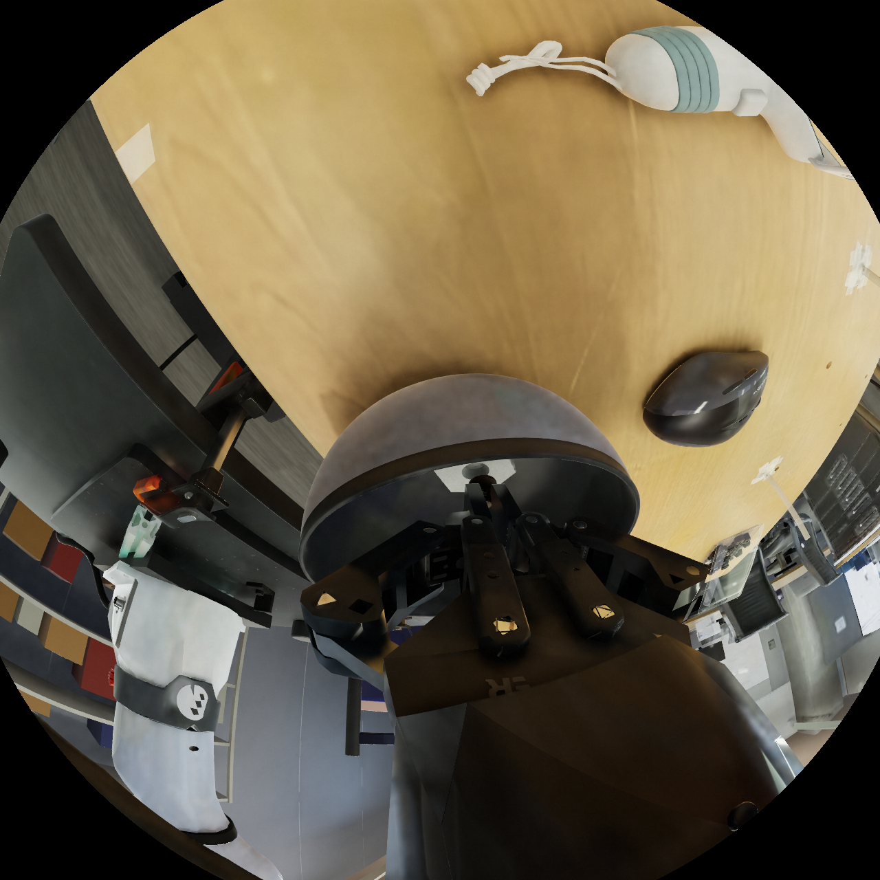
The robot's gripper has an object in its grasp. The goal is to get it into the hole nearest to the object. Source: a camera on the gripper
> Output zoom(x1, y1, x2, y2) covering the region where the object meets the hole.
zoom(430, 410, 530, 510)
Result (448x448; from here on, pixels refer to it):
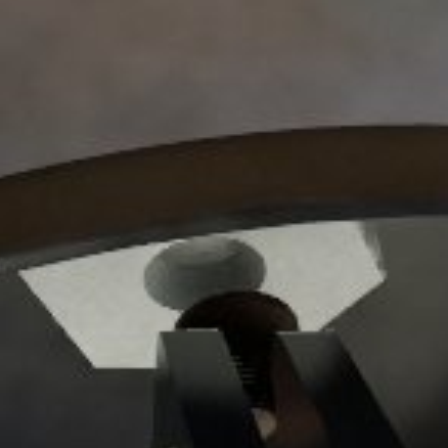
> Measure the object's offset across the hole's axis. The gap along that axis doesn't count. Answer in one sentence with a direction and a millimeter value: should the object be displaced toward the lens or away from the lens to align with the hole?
It should be displaced 8.5 mm away from the lens.
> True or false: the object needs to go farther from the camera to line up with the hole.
True
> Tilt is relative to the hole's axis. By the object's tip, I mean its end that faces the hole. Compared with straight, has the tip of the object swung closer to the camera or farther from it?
farther
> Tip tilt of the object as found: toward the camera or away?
As found, the tip is tilted 4° away from the camera.
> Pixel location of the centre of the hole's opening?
(204, 276)
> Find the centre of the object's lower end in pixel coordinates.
(234, 331)
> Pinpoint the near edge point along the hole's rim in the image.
(199, 237)
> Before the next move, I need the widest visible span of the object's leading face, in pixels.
129
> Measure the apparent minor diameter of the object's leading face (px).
82
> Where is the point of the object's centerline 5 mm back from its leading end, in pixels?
(239, 364)
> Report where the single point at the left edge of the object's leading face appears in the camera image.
(170, 339)
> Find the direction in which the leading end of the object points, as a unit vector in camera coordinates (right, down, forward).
[-0.02, -0.67, 0.74]
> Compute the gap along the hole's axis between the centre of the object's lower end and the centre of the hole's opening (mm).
15.4
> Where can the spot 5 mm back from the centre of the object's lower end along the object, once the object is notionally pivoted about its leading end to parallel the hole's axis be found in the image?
(238, 365)
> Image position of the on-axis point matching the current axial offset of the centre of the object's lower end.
(215, 374)
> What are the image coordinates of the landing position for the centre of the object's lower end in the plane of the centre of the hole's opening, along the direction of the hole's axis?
(222, 231)
